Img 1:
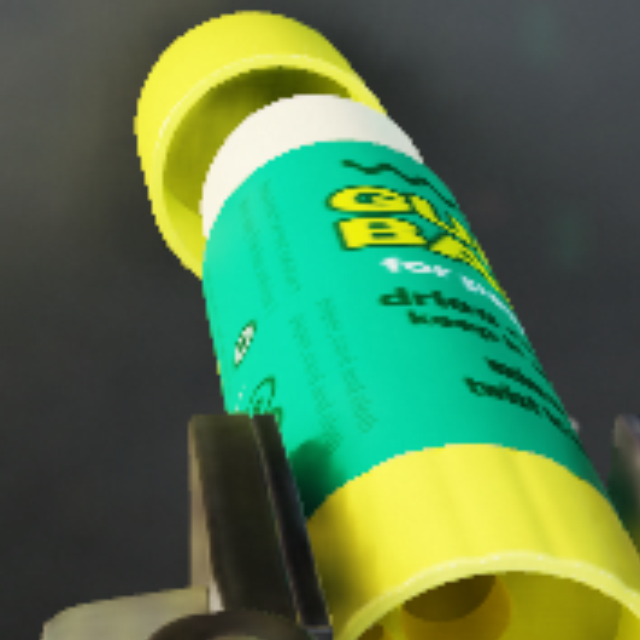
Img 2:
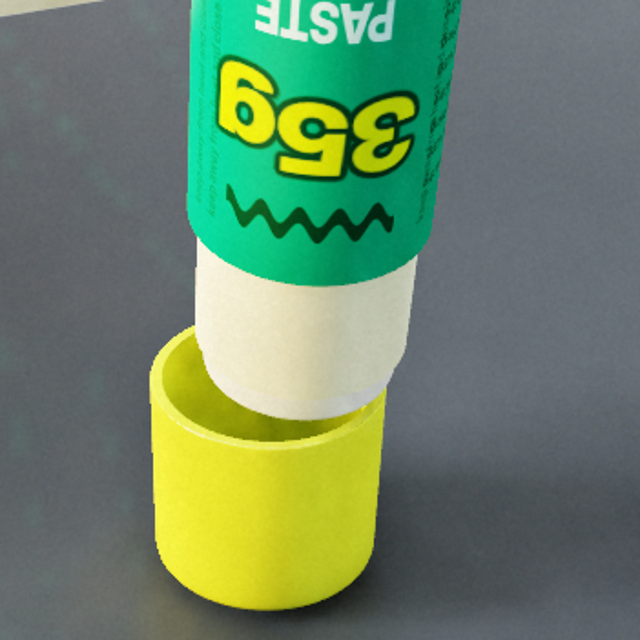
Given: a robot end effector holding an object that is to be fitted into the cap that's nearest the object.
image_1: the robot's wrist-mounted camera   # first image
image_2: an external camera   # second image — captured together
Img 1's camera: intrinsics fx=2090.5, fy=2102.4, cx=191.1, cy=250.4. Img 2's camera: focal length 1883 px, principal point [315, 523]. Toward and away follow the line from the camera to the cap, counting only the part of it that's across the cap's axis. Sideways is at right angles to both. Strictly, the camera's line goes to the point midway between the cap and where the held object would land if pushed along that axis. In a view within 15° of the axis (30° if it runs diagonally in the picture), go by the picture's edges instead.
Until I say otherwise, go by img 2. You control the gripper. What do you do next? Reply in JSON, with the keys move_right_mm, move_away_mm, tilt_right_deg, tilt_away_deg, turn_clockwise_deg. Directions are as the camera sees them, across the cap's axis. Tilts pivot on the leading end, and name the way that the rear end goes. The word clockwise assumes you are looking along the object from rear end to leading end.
{"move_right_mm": -3.9, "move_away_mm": -1.3, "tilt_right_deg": -2, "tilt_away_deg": 5, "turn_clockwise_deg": 0}
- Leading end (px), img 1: [310, 191]
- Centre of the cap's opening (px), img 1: [276, 178]
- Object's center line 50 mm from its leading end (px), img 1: [372, 371]
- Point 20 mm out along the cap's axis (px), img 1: [299, 226]
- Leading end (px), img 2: [298, 359]
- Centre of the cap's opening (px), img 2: [268, 376]
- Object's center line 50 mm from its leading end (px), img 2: [325, 15]
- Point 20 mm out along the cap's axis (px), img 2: [271, 245]
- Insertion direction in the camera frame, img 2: [-0.03, 0.76, 0.65]
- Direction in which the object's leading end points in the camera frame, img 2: [-0.06, 0.70, 0.71]
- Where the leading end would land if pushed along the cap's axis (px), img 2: [298, 371]
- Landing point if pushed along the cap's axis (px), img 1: [308, 186]
